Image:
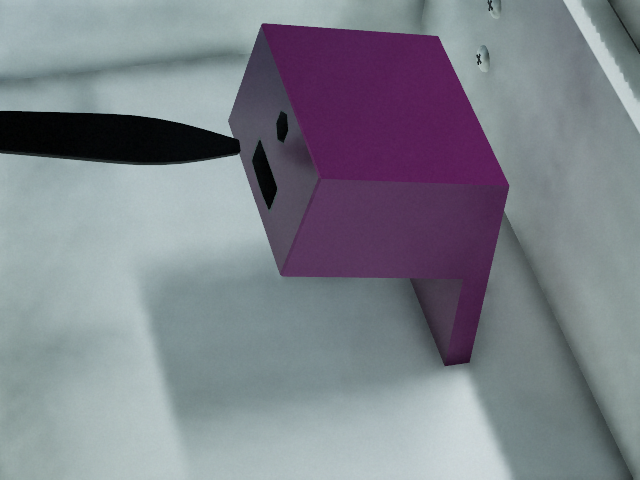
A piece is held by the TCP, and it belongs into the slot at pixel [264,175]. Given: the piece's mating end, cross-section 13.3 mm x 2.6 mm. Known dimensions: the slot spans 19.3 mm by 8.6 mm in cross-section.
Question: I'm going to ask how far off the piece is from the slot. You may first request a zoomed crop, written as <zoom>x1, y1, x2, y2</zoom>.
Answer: <zoom>20, 50, 300, 330</zoom>
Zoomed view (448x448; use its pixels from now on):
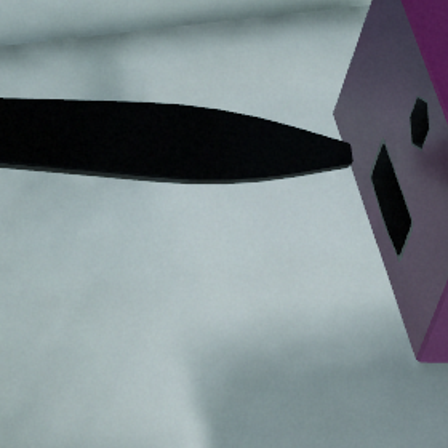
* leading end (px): x=350, y=155
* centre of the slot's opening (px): x=390, y=200
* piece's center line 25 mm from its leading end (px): x=205, y=147
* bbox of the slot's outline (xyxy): [372, 143, 410, 255]
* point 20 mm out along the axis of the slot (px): x=274, y=196
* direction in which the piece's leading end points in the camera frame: [0.90, 0.03, 0.44]
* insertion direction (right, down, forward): [0.92, 0.02, 0.39]
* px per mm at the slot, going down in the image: 6.1
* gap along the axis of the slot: 6.8 mm
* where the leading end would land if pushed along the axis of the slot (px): x=389, y=157

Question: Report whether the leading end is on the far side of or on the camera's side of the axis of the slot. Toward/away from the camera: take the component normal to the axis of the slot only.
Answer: far side

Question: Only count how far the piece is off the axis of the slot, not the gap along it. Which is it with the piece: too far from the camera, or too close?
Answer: Too far from the camera, 1.6 mm.

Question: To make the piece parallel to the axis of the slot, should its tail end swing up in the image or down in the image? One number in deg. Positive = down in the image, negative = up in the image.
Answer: 0

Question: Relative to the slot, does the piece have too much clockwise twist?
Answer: Yes.

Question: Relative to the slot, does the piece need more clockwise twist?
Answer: No.

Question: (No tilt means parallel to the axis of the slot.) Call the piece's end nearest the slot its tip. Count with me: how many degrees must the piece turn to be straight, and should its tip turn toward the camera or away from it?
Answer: 3 degrees, toward the camera.
